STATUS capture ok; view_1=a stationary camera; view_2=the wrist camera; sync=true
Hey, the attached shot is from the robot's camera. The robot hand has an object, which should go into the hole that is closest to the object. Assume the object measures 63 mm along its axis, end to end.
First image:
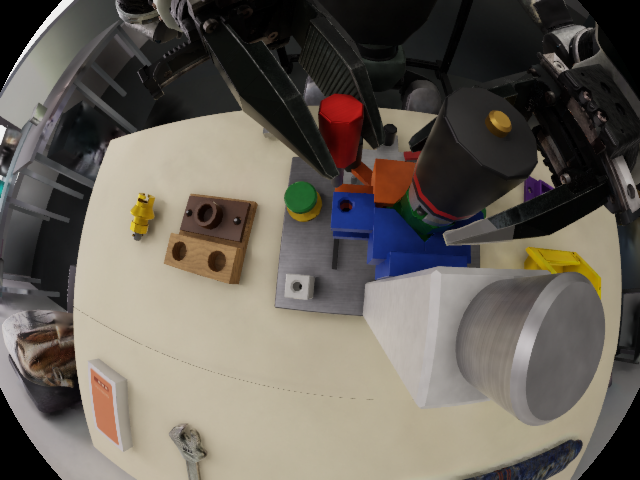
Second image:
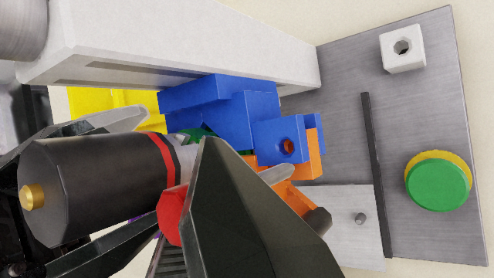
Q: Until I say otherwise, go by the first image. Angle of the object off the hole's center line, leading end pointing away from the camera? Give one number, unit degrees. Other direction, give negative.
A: -1
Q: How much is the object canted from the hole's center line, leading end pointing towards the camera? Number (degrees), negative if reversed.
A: 1
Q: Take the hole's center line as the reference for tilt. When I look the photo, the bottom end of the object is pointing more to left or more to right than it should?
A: left
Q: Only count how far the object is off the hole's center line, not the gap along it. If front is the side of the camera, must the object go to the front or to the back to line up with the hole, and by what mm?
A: To the front, 9.0 mm.
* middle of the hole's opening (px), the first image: (346,204)
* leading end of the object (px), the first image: (336,185)
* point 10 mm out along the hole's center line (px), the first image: (346,198)
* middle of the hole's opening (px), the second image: (284,147)
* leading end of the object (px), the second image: (292,167)
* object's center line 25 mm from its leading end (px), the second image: (258,182)
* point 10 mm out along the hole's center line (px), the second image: (274,150)
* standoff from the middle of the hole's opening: 7.5 mm
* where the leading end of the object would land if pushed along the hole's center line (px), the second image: (299,164)
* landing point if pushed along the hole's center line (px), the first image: (336,191)
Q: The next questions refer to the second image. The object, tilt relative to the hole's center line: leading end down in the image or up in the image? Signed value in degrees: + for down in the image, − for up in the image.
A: -1
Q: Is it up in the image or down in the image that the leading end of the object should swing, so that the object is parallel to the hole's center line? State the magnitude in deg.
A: 1 degree down
